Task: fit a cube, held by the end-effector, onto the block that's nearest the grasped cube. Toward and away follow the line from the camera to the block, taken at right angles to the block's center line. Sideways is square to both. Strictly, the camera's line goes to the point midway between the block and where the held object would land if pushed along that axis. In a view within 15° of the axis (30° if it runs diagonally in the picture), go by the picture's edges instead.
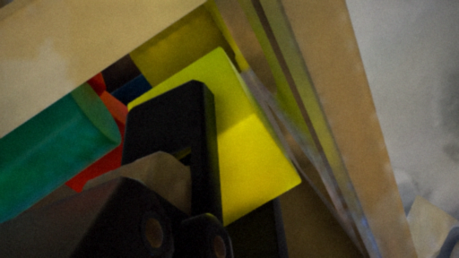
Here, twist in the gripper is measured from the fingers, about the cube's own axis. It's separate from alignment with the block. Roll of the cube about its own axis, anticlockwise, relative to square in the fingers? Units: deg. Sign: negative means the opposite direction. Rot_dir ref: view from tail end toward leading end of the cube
-1.1
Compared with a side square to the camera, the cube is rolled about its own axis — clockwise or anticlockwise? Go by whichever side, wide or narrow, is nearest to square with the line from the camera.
anticlockwise
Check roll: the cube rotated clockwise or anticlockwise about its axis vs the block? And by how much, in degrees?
3.6° anticlockwise
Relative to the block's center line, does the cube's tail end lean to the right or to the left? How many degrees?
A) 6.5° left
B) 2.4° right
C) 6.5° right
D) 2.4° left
A
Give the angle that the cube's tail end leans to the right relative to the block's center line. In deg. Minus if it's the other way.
-6.5
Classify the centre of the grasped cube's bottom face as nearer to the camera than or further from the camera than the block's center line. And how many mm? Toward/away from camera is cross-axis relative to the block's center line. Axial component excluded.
6 mm nearer
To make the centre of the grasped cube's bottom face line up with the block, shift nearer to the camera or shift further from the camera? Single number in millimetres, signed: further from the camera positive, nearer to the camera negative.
6
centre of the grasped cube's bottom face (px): (199, 108)
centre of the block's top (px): (190, 66)
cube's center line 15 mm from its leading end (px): (213, 143)
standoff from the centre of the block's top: 29 mm
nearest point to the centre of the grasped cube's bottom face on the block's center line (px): (221, 114)
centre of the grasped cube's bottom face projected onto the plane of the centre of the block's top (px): (171, 60)
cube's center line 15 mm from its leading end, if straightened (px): (218, 139)
